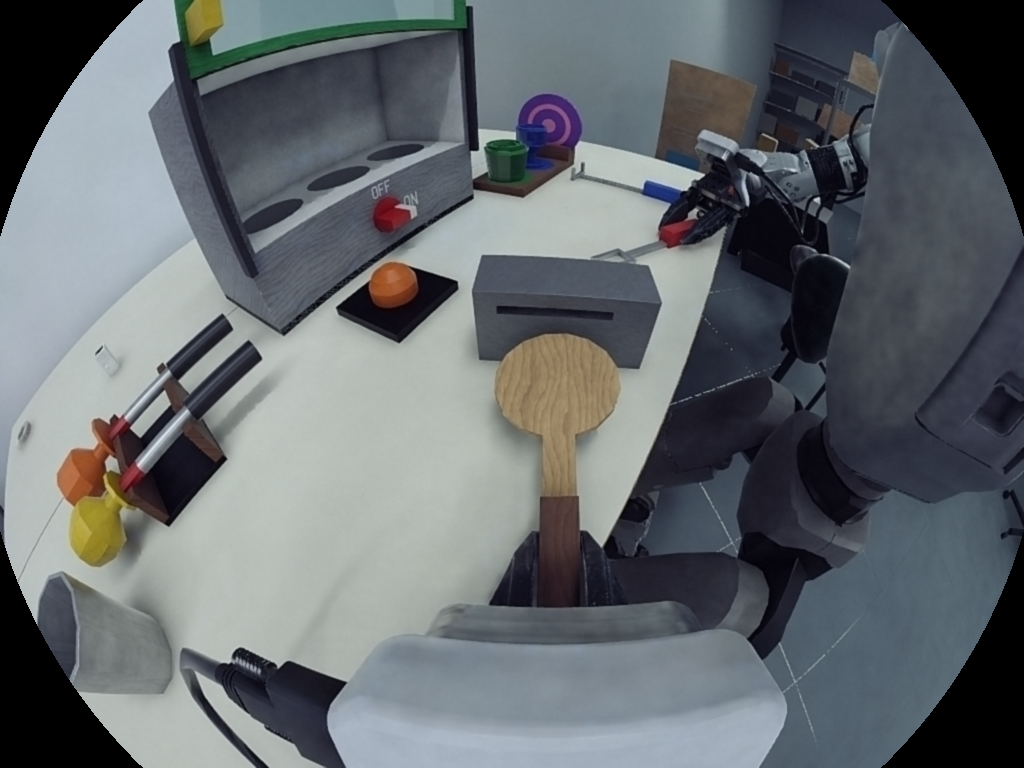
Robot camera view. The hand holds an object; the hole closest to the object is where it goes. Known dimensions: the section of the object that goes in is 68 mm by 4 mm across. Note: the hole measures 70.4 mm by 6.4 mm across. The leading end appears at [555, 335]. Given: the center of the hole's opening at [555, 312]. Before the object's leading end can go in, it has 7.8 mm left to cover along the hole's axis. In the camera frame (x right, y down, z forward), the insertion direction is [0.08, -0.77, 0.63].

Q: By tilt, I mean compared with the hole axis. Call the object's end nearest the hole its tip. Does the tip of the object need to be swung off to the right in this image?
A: Yes.
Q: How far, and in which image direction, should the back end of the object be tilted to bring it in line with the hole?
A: 2° to the left
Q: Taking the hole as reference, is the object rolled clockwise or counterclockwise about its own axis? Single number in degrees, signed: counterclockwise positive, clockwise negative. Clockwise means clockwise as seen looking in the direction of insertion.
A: 6
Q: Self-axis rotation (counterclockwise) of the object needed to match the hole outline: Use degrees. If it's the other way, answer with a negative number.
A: -6
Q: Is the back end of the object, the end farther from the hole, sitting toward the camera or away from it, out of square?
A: Away from it
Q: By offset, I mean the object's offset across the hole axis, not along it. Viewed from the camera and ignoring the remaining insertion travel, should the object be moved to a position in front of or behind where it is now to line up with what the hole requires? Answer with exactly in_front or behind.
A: in_front
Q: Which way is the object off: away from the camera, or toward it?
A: away
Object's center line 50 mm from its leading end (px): [558, 406]
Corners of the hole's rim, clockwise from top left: [496, 305], [614, 312], [612, 320], [496, 313]
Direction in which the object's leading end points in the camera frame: [0.05, -0.82, 0.58]
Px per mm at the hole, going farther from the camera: 1.3
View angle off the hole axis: 40°
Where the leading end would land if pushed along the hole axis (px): [555, 327]
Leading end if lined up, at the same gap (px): [555, 321]
